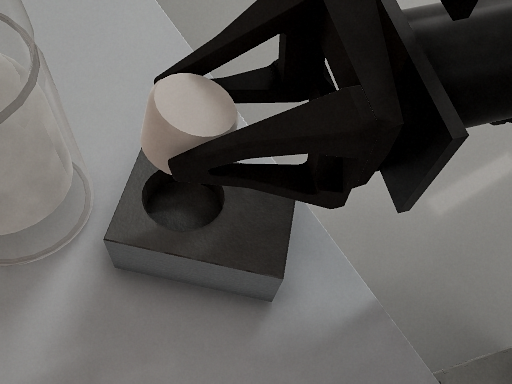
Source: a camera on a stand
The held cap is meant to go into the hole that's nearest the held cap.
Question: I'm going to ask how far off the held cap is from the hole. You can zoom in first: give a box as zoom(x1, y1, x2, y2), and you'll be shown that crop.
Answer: zoom(60, 70, 290, 300)
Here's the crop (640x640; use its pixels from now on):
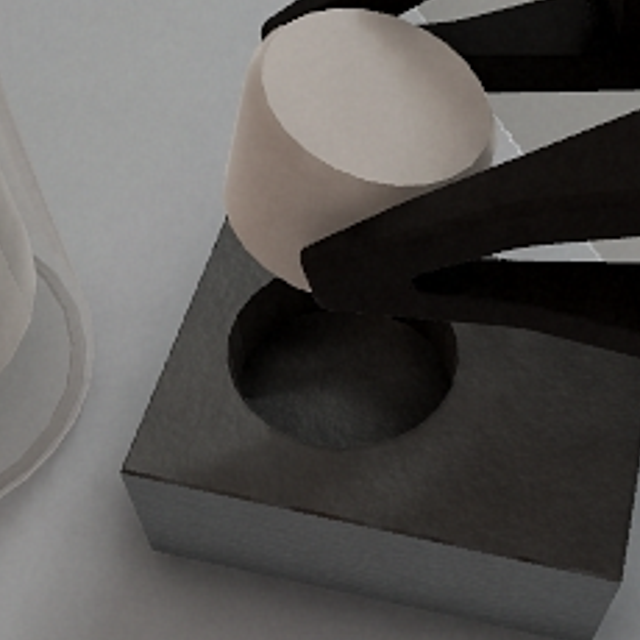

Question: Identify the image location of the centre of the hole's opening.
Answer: [344, 350]

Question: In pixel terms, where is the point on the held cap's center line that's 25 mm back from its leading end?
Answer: [376, 112]

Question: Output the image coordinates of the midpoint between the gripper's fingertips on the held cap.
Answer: [289, 165]

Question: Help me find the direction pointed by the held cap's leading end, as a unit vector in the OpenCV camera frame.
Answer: [-0.35, 0.47, 0.81]

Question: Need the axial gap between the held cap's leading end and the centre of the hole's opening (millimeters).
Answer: 38.5 mm

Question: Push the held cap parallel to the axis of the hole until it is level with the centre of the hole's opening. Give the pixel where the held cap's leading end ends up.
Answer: [344, 329]

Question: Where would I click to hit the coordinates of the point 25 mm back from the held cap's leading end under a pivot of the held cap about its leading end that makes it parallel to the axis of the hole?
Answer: [336, 103]

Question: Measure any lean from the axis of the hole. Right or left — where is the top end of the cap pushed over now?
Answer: It is pushed over to the right.

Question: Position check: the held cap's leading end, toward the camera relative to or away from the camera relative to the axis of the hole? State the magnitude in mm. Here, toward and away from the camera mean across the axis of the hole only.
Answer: Away, 4.6 mm

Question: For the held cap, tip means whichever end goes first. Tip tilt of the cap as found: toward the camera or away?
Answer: As found, the tip is tilted 3° away from the camera.

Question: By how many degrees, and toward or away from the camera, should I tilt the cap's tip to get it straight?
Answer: 3 degrees, toward the camera.

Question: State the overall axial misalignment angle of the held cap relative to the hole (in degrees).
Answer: 14 degrees
